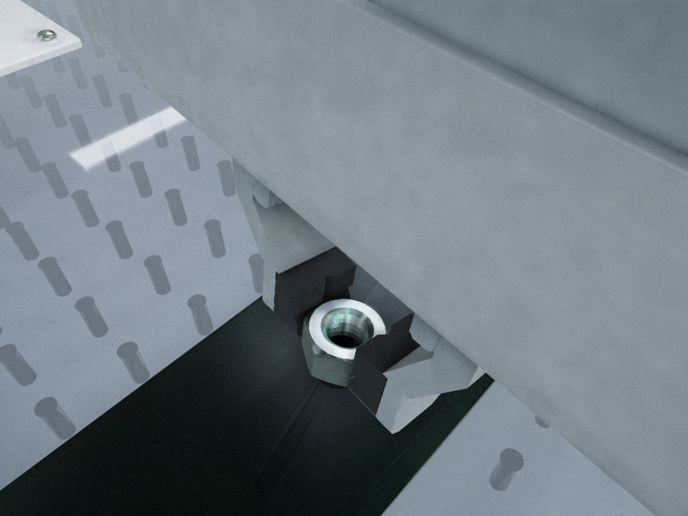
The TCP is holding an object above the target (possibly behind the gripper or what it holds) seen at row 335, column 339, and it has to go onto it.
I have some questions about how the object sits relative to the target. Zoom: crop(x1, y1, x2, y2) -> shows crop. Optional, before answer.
crop(270, 310, 410, 450)
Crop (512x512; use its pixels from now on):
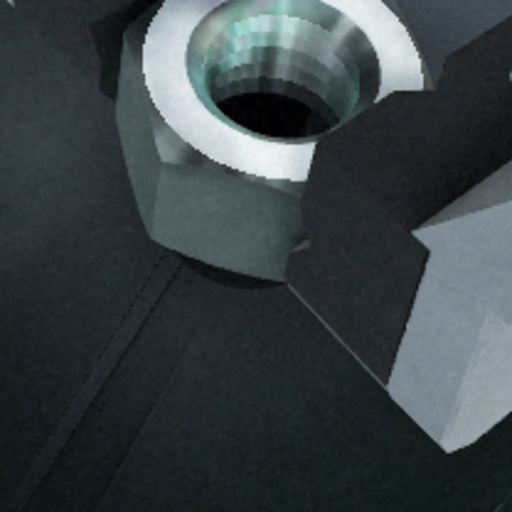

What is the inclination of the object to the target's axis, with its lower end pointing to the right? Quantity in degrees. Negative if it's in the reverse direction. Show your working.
Lower end at [264, 160]
10 mm back along its center line: [283, 67]
If it were straight, that would be at [265, 76]
The difference has a component of 17.4 px to the right
At about 15.49 px/mm, that's 17.4 / 15.49 = 1.1 mm
Its rear end leans asin(1.1 / 10) = 6° that way, so its lower end points to the left
Answer: -6

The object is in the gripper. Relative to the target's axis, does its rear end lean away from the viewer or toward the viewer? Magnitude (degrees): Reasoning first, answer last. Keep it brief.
Lower end at [264, 160]
10 mm back along its center line: [283, 67]
If it were straight, that would be at [265, 76]
The difference has a component of 10.7 px away from the viewer
At about 12.76 px/mm, that's 10.7 / 12.76 = 0.8 mm
Its rear end leans asin(0.8 / 10) = 5° that way, so its lower end points toward the viewer
Answer: 5 degrees away

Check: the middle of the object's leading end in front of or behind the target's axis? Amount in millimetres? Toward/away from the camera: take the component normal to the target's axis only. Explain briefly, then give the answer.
Lower end at [264, 160], target at [253, 95]
Gap along the axis ≈ 2.7 mm
Pushed straight on, it lands at [264, 181]
Its miss has a component of 86.3 px toward the viewer
Scale that way ≈ 12.02 px/mm
Offset = 86.3 / 12.02 = 7.2 mm
Answer: 7.2 mm in front

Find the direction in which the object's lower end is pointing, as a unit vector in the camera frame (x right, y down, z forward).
[-0.12, 0.73, 0.67]
